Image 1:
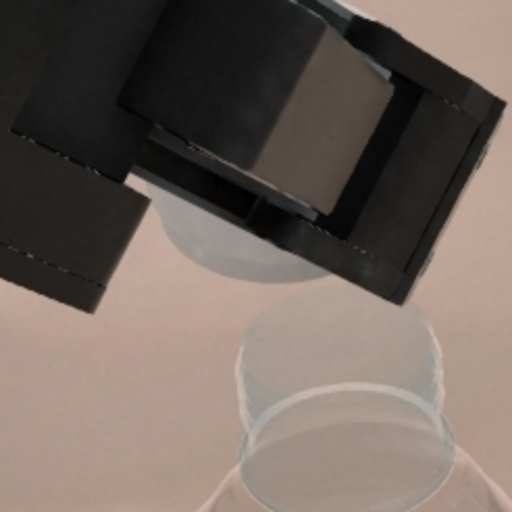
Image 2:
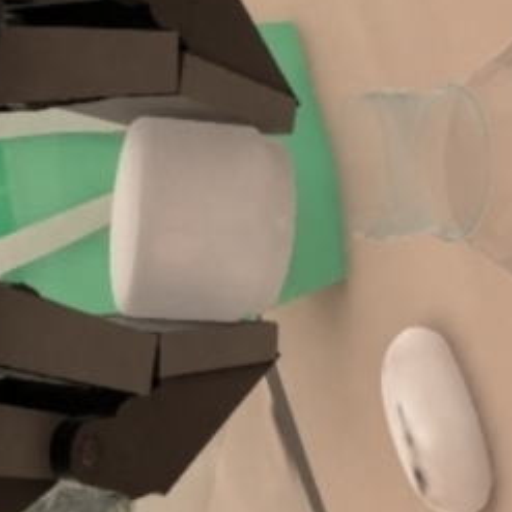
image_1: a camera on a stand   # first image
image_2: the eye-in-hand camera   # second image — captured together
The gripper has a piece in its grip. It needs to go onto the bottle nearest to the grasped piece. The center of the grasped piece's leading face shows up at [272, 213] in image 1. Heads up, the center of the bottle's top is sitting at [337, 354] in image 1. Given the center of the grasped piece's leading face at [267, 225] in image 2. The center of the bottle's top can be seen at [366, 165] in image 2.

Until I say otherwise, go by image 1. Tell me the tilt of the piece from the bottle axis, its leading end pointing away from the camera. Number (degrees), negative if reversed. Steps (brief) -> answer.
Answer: Leading end at [272, 213]
10 mm back along its center line: [275, 150]
If it were straight, that would be at [265, 146]
The difference has a component of 3.7 px towards the camera
At about 4.24 px/mm, that's 3.7 / 4.24 = 0.9 mm
Its rear end leans asin(0.9 / 10) = 5° that way, so its leading end points away from the camera
So: 5
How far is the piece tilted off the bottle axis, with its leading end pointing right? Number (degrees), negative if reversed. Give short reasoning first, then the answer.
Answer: Leading end at [272, 213]
10 mm back along its center line: [275, 150]
If it were straight, that would be at [265, 146]
The difference has a component of 8.9 px right
At about 7.95 px/mm, that's 8.9 / 7.95 = 1.1 mm
Its rear end leans asin(1.1 / 10) = 6° that way, so its leading end points left
So: -6
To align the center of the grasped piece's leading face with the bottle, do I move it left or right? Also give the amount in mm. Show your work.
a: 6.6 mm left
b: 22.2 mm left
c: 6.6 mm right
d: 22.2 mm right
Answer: Leading end at [272, 213], bottle at [337, 354]
Gap along the axis ≈ 18.5 mm
Pushed straight on, it lands at [284, 330]
Its miss has a component of 50.6 px left
Scale that way ≈ 7.66 px/mm
Offset = 50.6 / 7.66 = 6.6 mm
So: c
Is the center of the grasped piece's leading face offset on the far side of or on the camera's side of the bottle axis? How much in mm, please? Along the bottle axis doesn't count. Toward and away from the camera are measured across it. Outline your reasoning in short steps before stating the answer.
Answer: Image 1: leading end at [272, 213], bottle at [337, 354]
Image 2: leading end at [267, 225], bottle at [366, 165]
Let g be the gap along the axis, d the offset away from image 1's camera, and s the offset to the right in image 1
s ≈ -6.6 mm
In image 1 it looks 18.8 mm out along the axis: 0.81 g + 0.59 d + 0.01 s = 18.8
In image 2 it looks 9.3 mm across the axis (down is positive): 0.71 d - 0.71 s = 9.3
Solving: g = 18.6 mm, d = 6.5 mm
So: Far side, 6.5 mm
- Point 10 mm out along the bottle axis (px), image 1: [332, 291]
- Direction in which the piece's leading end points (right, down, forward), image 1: [-0.08, 0.78, 0.63]
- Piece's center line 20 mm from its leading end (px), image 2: [150, 217]
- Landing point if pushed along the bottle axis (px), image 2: [367, 218]
